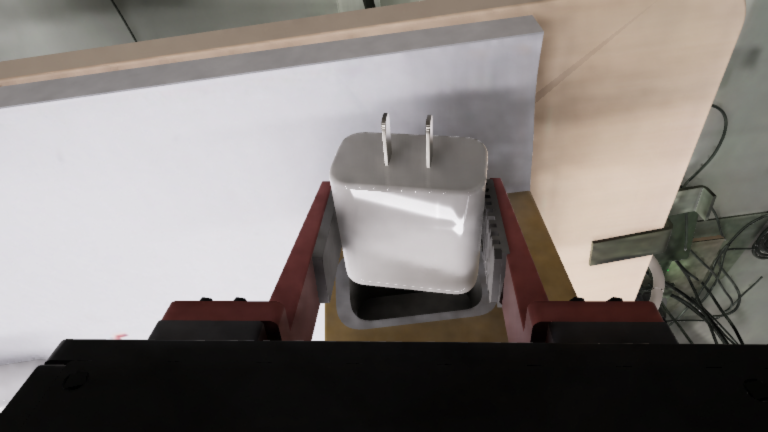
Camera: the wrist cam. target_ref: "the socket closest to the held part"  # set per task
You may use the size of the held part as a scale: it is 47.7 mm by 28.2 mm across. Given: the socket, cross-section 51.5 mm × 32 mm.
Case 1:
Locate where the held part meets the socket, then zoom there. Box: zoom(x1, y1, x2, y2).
zoom(250, 52, 630, 432)
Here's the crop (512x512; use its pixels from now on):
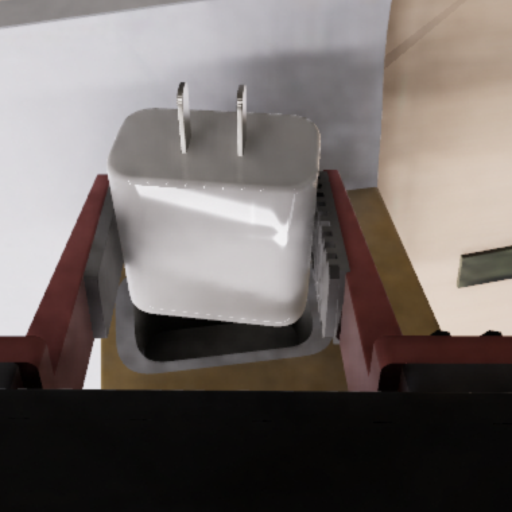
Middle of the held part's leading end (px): (220, 284)
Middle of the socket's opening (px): (220, 309)
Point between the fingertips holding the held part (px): (216, 205)
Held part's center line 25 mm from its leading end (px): (217, 219)
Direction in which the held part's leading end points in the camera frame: [0.07, 0.72, 0.69]
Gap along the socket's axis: 15.5 mm
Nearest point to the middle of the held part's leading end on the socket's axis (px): (218, 274)
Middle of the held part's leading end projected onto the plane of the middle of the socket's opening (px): (222, 319)
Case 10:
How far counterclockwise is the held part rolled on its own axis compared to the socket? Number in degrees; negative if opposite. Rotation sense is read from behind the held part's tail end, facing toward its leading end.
-15
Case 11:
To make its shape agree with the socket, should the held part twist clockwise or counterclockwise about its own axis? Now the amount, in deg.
Counterclockwise, 15 deg
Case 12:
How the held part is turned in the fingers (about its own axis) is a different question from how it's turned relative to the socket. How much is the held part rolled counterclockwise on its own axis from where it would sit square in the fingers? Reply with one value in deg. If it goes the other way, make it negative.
-8
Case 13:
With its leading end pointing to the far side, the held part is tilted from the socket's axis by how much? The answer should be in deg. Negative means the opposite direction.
0
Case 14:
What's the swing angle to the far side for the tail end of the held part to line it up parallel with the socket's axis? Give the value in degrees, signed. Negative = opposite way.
0
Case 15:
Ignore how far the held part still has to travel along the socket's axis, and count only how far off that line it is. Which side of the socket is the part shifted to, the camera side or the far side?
The camera side, 3.5 mm.
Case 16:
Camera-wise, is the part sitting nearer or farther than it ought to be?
nearer
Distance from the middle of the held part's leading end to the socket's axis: 3.5 mm
